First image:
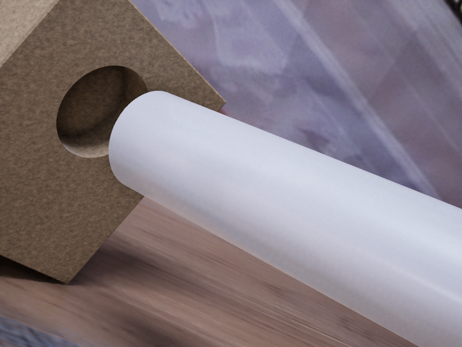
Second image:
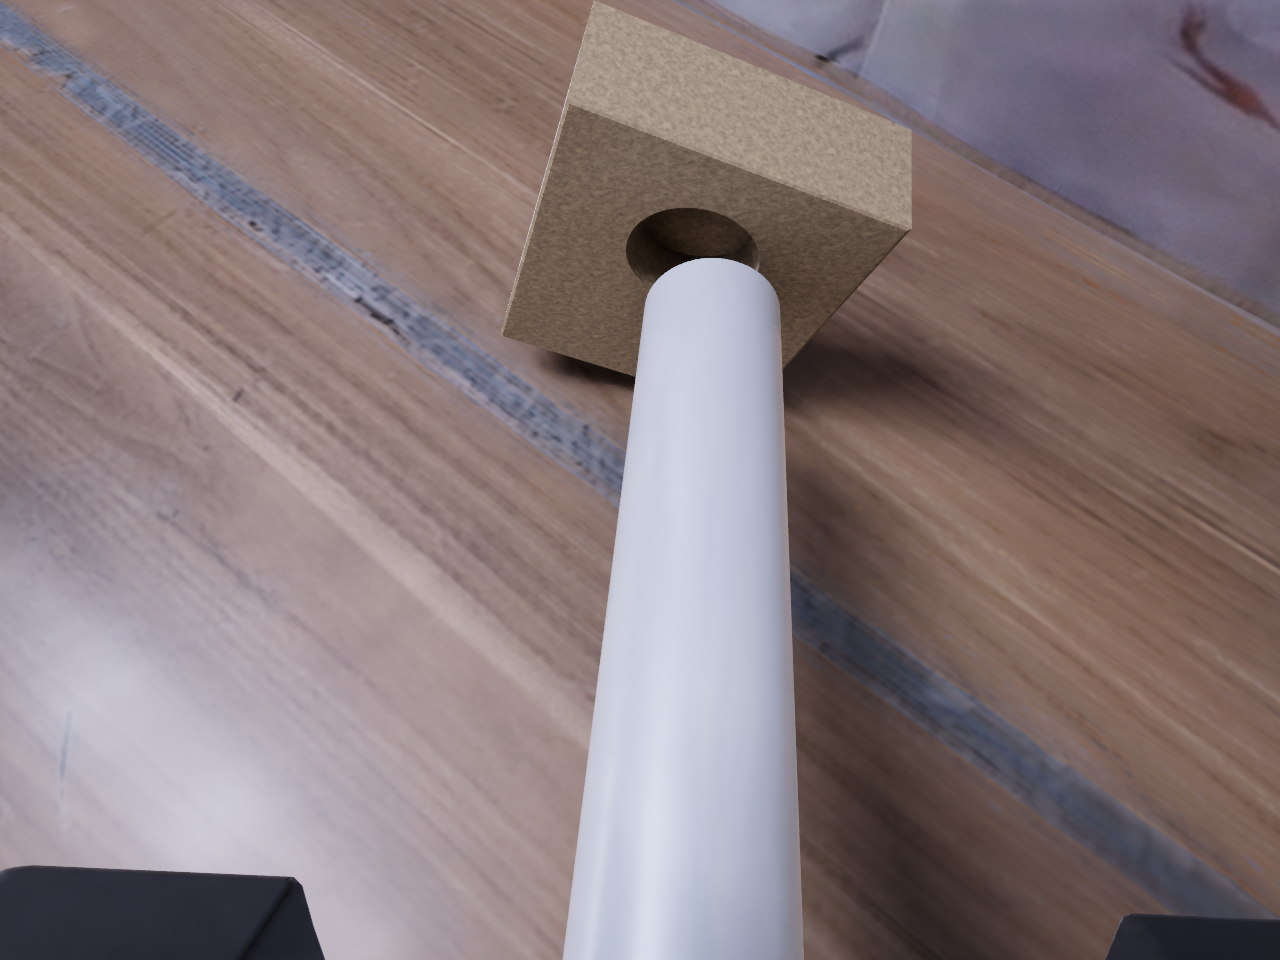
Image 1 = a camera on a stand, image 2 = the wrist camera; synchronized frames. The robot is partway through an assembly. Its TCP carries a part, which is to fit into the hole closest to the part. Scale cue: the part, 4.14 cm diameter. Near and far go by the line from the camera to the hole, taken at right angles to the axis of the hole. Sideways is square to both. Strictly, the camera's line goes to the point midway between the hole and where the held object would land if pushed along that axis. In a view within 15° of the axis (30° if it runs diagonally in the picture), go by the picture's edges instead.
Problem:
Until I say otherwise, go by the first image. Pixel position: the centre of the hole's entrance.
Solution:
(104, 113)
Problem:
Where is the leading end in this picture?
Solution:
(146, 139)
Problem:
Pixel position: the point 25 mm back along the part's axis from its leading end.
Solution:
(189, 158)
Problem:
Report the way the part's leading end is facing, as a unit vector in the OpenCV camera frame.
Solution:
[-0.72, -0.33, 0.61]
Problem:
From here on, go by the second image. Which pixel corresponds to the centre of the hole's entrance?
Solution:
(692, 258)
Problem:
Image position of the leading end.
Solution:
(711, 311)
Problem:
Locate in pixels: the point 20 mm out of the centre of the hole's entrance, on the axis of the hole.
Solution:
(684, 307)
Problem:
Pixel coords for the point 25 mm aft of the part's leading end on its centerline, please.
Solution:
(709, 367)
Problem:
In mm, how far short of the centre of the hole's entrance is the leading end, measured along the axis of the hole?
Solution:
21.1 mm
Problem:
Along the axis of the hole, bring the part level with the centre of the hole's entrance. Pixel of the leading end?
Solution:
(718, 258)
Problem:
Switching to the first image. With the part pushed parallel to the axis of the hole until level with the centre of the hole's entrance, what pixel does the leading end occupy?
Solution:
(121, 115)
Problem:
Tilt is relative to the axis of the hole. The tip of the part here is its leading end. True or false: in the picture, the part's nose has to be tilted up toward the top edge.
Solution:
True
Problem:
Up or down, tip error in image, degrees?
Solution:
Down 12.6°
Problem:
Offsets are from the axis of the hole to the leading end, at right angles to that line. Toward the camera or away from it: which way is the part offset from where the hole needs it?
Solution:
Away
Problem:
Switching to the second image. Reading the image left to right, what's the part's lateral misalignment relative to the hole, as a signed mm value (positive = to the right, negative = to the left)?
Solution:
+8.5 mm
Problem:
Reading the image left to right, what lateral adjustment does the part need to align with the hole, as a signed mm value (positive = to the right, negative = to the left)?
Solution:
-8.5 mm
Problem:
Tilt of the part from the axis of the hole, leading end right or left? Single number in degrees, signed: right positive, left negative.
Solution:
-3.1
